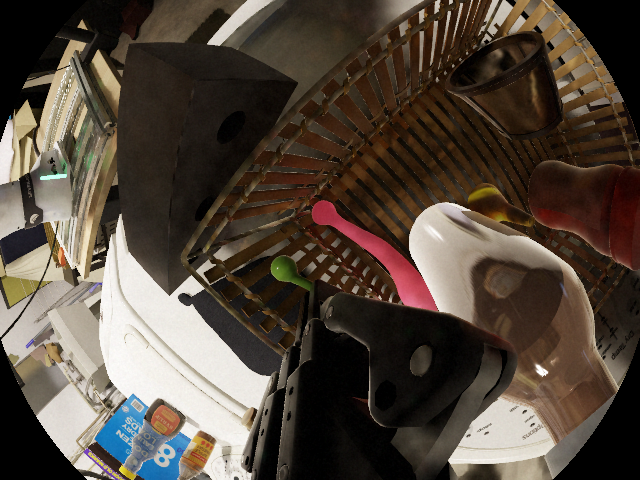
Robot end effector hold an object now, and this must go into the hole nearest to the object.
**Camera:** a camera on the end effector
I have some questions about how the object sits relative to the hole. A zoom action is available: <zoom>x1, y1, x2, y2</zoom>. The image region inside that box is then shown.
<zoom>170, 130, 350, 310</zoom>
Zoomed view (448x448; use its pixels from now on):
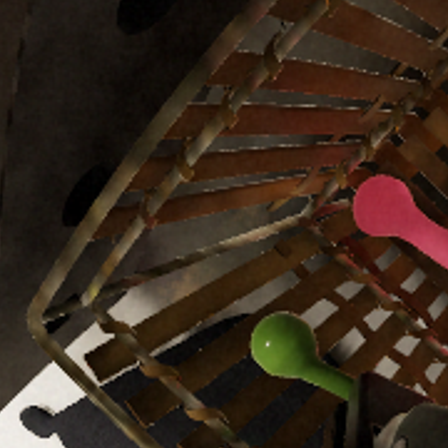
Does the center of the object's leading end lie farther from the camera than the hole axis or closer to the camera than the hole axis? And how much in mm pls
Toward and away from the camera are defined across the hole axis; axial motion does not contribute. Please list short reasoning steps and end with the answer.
Leading end at (258,323), hole at (89,194)
Gap along the axis ≈ 54.5 mm
Pushed straight in, it lands at (90,181)
Its miss has a component of 7.5 px closer to the camera
Scale that way ≈ 1.56 px/mm
Offset = 7.5 / 1.56 = 4.8 mm
Answer: closer, 4.8 mm
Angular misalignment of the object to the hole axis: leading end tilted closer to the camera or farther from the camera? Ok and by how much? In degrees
closer, 3°
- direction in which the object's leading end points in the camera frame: [-0.75, -0.65, -0.11]
